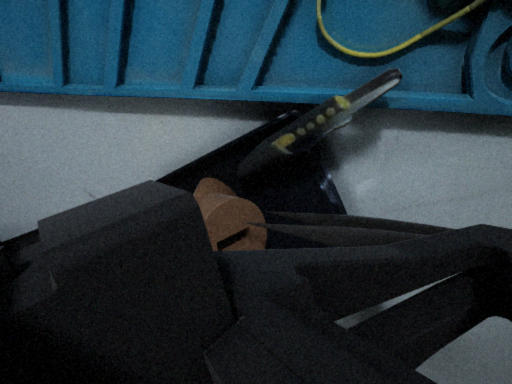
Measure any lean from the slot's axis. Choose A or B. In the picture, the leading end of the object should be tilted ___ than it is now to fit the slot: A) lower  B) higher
B
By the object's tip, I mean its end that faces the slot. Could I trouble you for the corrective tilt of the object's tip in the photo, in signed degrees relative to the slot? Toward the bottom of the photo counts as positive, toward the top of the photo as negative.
-5°
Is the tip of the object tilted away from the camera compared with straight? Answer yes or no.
no
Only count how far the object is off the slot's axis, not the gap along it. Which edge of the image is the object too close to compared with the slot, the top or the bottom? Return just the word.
top
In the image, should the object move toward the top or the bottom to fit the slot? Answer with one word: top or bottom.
bottom
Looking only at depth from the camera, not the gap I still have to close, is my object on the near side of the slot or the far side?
It's on the far side.
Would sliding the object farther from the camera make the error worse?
Yes
